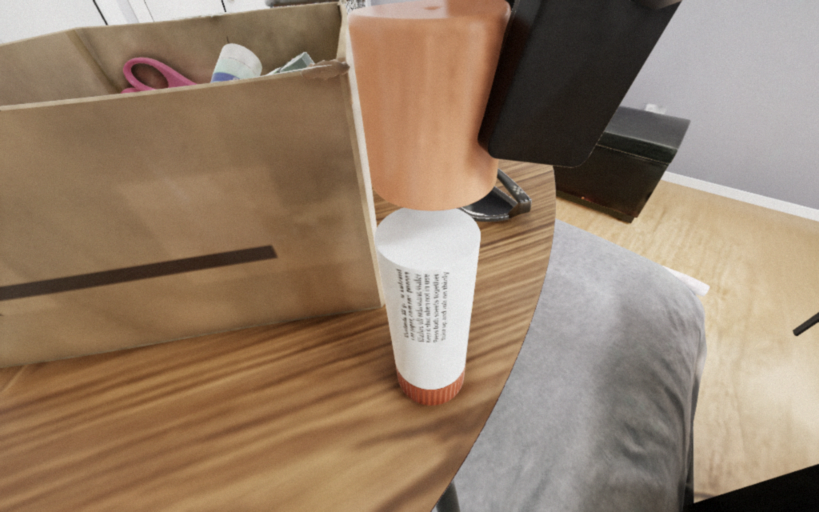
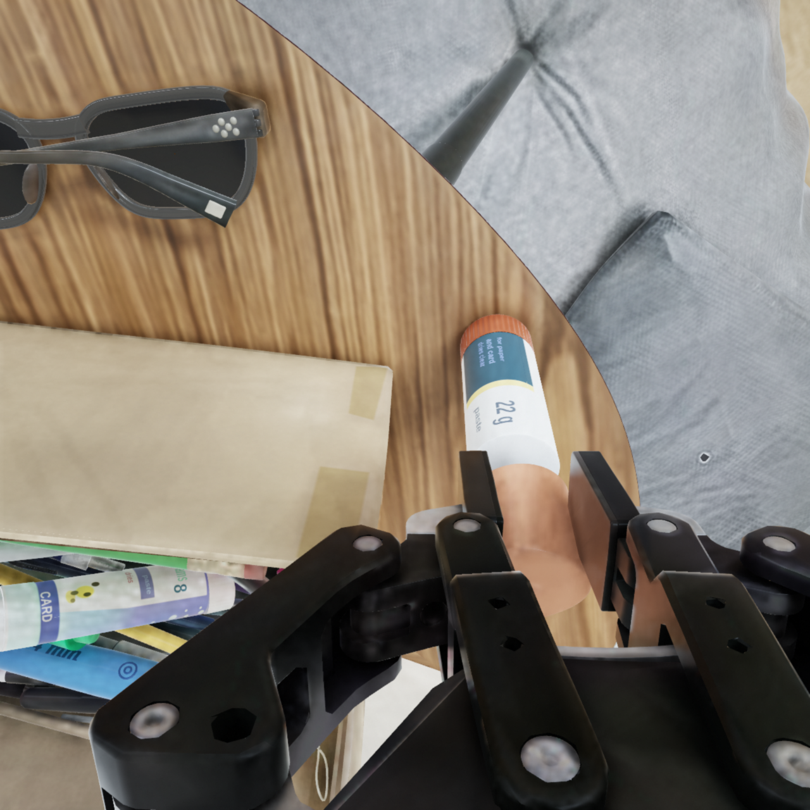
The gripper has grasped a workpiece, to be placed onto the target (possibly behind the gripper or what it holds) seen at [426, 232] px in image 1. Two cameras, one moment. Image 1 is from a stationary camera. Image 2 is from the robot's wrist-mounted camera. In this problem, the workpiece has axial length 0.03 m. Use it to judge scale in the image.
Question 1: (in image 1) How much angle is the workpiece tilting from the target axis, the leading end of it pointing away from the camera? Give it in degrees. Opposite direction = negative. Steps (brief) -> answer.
Leading end at (432, 175)
20 mm back along its center line: (432, 75)
If it were straight, that would be at (431, 75)
The difference has a component of 0.6 px nearer to the camera
At about 1.4 px/mm, that's 0.6 / 1.4 = 0.4 mm
Its rear end leans asin(0.4 / 20) = 1° that way, so its leading end points further from the camera
Final answer: 1
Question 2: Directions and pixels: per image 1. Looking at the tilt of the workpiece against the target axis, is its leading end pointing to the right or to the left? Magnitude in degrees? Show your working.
Leading end at (432, 175)
20 mm back along its center line: (432, 75)
If it were straight, that would be at (431, 75)
The difference has a component of 1.0 px to the right
At about 5.56 px/mm, that's 1.0 / 5.56 = 0.2 mm
Its rear end leans asin(0.2 / 20) = 1° that way, so its leading end points to the left
Final answer: 1° left
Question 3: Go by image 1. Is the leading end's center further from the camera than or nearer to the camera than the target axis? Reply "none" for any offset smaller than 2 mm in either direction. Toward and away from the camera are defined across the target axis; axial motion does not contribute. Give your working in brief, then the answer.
Image 1: leading end at (432, 175), target at (426, 232)
Image 2: leading end at (517, 501), target at (513, 470)
Let g be the gap along the axis, d the offset away from image 1's camera, and s the offset to the right in image 1
s ≈ 1.7 mm
In image 1 it looks 12.6 mm out along the axis: 0.79 g + 0.62 d - 0.01 s = 12.6
In image 2 it looks 0.0 mm across the axis (right is positive): -0.88 d + 0.47 s = 0.0
Solving: g = 15.3 mm, d = 0.9 mm
Final answer: none
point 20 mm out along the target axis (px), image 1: (424, 157)
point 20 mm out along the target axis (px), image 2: (520, 518)
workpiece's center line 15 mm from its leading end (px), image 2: (525, 542)
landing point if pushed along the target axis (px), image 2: (512, 465)
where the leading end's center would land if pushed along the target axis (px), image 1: (433, 229)
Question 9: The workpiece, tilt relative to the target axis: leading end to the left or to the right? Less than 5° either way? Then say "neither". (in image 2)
neither
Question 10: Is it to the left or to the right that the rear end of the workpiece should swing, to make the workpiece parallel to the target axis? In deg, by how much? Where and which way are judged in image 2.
1° left
